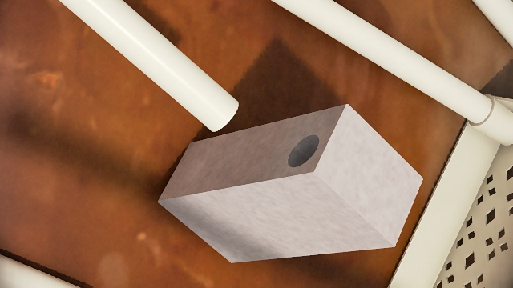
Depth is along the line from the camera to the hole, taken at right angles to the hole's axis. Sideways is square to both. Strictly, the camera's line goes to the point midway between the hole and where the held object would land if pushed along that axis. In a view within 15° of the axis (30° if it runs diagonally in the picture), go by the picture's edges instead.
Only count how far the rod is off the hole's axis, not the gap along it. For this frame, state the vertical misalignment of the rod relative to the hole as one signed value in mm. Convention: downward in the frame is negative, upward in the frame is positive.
-11.1 mm
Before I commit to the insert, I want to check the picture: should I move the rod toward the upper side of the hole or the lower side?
Move it toward the upper side in the picture.
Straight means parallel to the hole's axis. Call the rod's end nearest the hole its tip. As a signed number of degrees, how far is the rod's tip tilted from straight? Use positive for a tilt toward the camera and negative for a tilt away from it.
+4.9°
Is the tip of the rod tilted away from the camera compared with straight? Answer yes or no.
no
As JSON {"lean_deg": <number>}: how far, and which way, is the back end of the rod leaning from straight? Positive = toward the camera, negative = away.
{"lean_deg": -4.9}
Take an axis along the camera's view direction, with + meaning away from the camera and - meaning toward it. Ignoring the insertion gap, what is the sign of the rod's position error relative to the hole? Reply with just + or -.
+
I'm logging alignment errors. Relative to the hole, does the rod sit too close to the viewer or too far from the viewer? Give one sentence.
It sits too far from the viewer.
